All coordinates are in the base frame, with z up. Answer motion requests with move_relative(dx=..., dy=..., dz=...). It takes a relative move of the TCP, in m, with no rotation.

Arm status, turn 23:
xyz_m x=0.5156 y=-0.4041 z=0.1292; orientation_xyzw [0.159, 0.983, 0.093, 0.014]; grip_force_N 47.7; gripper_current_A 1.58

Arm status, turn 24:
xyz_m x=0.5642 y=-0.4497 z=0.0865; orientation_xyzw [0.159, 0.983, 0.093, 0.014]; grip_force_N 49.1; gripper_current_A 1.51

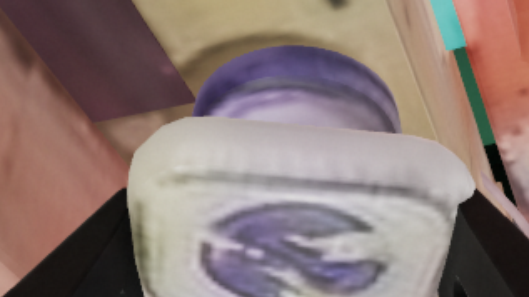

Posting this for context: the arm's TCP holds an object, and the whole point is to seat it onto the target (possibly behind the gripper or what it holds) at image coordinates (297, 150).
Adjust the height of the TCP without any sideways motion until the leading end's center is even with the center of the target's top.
move_relative(dx=0.0000, dy=0.0000, dz=-0.0131)

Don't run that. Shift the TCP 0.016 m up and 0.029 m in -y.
move_relative(dx=0.0000, dy=-0.0290, dz=0.0160)

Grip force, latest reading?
49.1 N
